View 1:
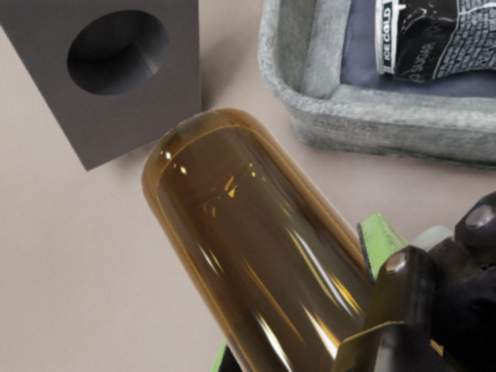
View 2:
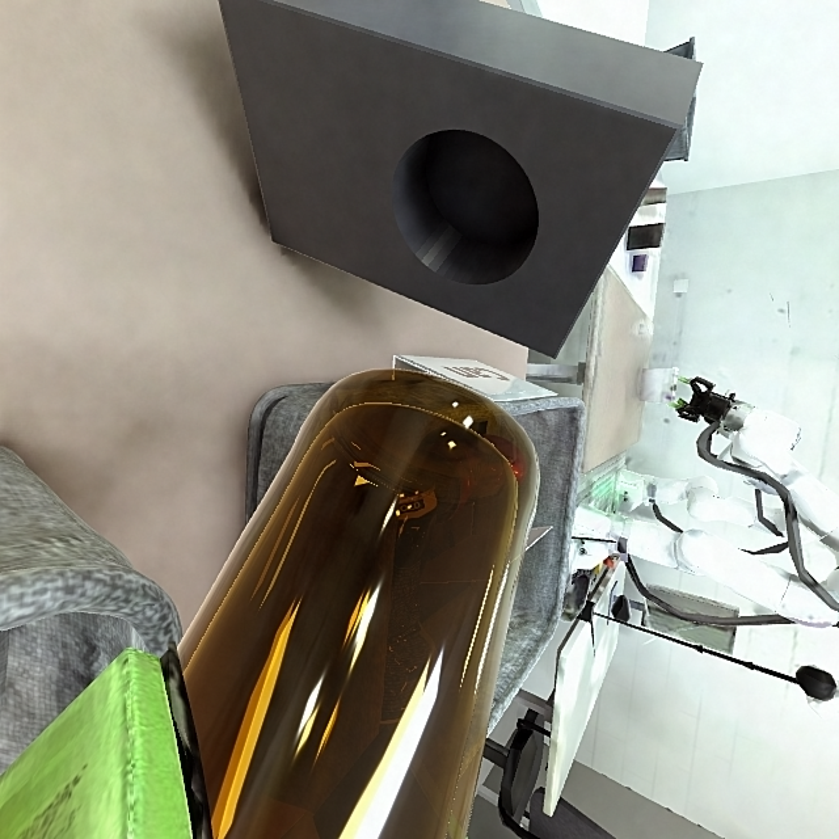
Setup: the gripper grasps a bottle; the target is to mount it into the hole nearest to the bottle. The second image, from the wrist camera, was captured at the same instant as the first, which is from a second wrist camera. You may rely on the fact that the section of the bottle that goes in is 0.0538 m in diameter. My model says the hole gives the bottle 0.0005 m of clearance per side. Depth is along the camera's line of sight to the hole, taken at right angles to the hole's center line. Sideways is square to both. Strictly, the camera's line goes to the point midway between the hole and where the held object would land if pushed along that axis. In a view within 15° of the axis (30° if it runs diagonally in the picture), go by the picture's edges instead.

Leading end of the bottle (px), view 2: [431, 433]
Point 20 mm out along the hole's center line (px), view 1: [138, 84]
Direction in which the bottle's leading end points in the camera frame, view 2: [0.33, -0.79, 0.52]
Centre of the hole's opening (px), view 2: [460, 217]
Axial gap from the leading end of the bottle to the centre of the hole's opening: 85 mm

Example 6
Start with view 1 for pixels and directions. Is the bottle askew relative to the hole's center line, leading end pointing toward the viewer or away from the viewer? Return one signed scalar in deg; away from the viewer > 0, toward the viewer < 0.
6.8

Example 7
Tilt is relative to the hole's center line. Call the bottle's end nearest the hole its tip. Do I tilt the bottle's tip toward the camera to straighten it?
Yes.
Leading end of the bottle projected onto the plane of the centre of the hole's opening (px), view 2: [538, 244]
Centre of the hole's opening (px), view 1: [121, 56]
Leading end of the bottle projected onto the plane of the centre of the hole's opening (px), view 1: [107, 11]
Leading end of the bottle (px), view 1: [198, 154]

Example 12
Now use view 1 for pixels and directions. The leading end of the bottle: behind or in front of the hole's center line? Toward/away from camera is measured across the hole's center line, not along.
In front

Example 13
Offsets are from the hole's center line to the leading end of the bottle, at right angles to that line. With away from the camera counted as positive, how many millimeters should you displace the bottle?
28 mm
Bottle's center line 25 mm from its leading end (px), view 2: [394, 530]
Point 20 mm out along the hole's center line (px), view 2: [436, 247]
